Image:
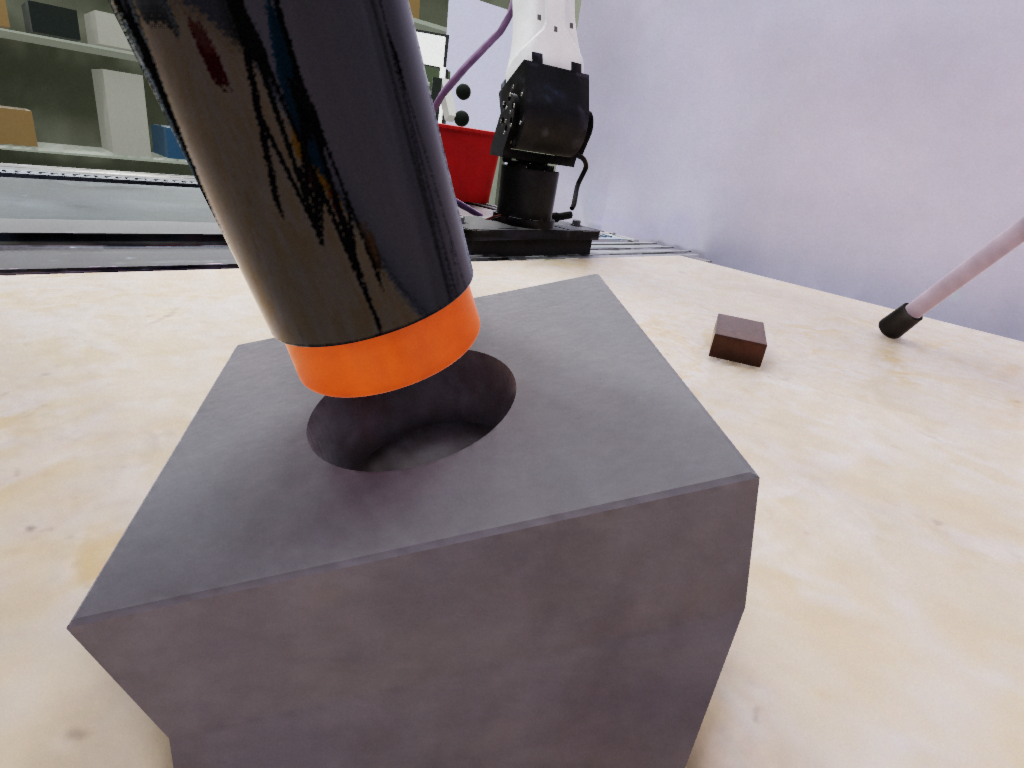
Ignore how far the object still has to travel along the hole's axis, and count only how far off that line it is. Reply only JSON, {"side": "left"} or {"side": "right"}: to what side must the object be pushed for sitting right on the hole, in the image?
{"side": "right"}
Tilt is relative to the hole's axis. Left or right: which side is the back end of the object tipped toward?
Left
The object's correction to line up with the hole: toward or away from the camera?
Toward
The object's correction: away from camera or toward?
Toward the camera.
